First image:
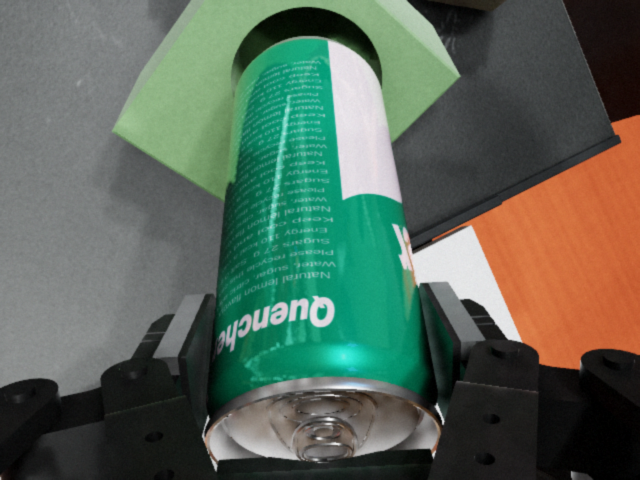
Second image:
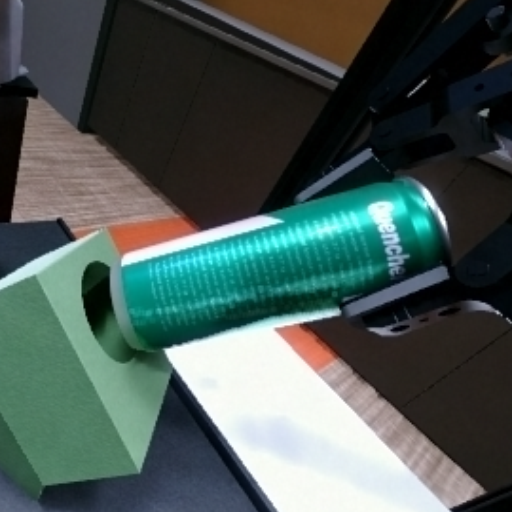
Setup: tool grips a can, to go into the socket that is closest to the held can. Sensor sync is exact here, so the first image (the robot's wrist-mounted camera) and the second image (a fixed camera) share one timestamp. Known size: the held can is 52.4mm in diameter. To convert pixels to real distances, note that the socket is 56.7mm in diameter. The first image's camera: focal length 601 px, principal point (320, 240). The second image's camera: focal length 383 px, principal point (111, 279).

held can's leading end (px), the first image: (308, 93)
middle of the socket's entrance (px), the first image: (306, 84)
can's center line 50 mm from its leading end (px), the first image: (312, 187)
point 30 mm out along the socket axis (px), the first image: (308, 121)
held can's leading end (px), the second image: (125, 305)
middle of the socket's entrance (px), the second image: (112, 310)
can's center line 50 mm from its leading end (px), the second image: (221, 282)
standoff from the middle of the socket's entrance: 8.5 mm
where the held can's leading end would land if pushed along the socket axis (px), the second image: (112, 310)
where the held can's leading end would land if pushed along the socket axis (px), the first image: (307, 83)
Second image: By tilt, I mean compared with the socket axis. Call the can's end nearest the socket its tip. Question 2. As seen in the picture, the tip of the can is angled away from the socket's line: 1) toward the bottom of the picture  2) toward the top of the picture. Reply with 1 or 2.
2
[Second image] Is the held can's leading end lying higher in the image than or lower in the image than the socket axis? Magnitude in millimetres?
higher, 0.4 mm
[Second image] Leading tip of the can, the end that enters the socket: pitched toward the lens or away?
Toward the lens
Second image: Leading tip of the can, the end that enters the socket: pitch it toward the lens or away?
Away
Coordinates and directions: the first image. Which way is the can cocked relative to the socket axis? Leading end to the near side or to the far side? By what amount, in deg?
near side, 10°
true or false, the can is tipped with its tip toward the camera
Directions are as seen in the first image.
true
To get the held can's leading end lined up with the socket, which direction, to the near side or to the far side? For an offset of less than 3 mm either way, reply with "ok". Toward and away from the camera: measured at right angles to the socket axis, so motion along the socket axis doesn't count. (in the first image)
ok
